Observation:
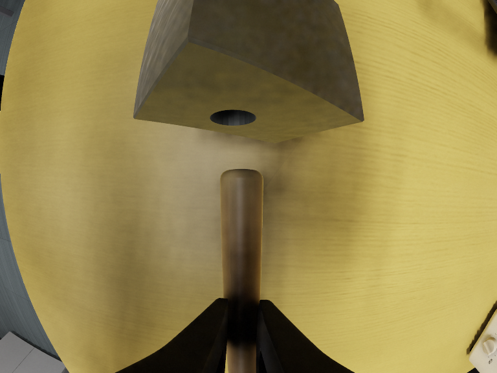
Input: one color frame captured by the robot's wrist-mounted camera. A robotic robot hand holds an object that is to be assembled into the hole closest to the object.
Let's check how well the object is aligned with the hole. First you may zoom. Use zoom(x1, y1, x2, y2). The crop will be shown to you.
zoom(70, 50, 330, 310)
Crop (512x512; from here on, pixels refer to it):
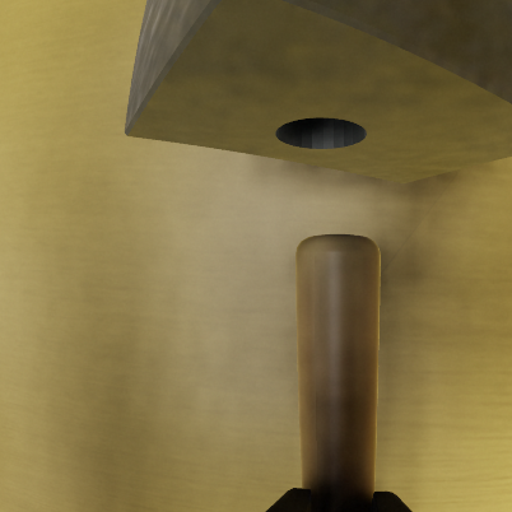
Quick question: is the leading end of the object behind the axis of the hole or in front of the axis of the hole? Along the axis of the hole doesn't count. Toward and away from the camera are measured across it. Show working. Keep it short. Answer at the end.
Leading end at (338, 237), hole at (321, 134)
Gap along the axis ≈ 14.1 mm
Pushed straight in, it lands at (337, 144)
Its miss has a component of 9.7 px away from the viewer
Scale that way ≈ 2.29 px/mm
Offset = 9.7 / 2.29 = 4.2 mm
So: Behind
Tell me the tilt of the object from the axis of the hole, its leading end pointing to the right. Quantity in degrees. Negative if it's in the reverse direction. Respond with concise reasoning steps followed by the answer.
Leading end at (338, 237)
30 mm back along its center line: (337, 442)
If it were straight, that would be at (340, 441)
The difference has a component of 2.6 px to the left
At about 6.81 px/mm, that's 2.6 / 6.81 = 0.4 mm
Its back end leans asin(0.4 / 30) = 1° that way, so its leading end points to the right
So: 1
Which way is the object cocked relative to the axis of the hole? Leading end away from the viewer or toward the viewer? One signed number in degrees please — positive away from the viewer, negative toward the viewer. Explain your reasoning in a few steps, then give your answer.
If it were straight, the object would be seen about 83° from end-on
It's seen about 82° from end-on
Its back end leans 83 - 82 = 1° toward the viewer, so its leading end points away from the viewer
So: 1
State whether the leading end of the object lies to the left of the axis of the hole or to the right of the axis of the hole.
Right
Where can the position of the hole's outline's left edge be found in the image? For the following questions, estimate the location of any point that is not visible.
(275, 135)
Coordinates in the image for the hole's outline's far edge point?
(321, 149)
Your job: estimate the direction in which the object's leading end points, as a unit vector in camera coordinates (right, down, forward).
[0.00, -1.00, 0.06]
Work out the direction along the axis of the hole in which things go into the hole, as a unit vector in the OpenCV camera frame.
[-0.01, -1.00, 0.06]
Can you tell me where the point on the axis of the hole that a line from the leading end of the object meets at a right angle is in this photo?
(320, 233)
